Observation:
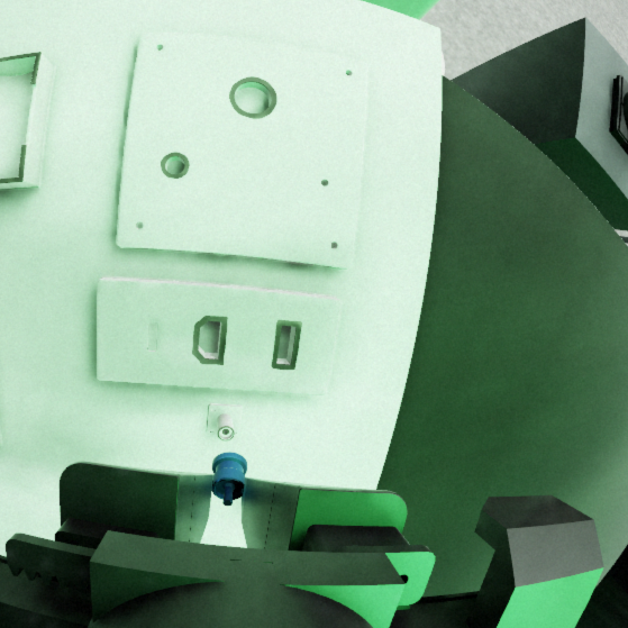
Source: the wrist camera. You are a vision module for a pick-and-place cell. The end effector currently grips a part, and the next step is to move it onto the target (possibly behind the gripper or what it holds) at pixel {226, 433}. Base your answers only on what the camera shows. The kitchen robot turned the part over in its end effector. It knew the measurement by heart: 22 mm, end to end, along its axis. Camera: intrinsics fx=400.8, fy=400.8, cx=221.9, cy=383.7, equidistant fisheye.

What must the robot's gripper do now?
Swing the part's back end 7° right and 12° towards the camera, pivoting on its leading end. Move the part 2 mm away from the camera. Then slide it straight on.
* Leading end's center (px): (229, 463)
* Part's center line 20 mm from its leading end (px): (228, 499)
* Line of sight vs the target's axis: 27°
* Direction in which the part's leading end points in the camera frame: [0.05, -0.54, 0.84]
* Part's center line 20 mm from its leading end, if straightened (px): (233, 490)
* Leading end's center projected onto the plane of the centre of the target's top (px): (225, 430)
